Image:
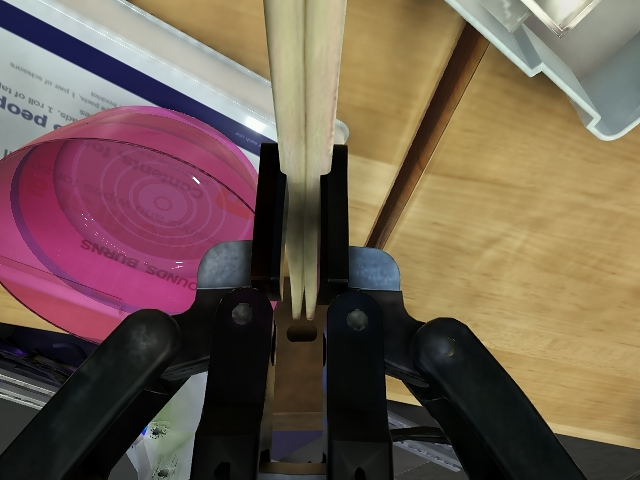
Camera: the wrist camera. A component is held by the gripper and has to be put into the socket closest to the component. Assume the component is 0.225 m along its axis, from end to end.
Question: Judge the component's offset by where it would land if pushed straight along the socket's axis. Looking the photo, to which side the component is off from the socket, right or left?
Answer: Right
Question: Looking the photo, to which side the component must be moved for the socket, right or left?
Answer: Left
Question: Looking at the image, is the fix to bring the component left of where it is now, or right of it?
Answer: The fix is to bring it left.
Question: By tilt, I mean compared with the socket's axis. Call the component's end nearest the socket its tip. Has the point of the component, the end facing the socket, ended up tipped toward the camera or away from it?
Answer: Away from it
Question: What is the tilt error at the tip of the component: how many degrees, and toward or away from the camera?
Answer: 10° away from the camera
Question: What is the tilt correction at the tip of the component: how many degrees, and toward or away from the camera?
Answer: 10° toward the camera
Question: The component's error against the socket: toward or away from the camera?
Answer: Away
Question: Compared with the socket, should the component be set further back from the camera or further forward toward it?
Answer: Further forward
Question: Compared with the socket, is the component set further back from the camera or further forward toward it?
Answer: Further back
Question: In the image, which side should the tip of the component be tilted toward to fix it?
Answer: Right
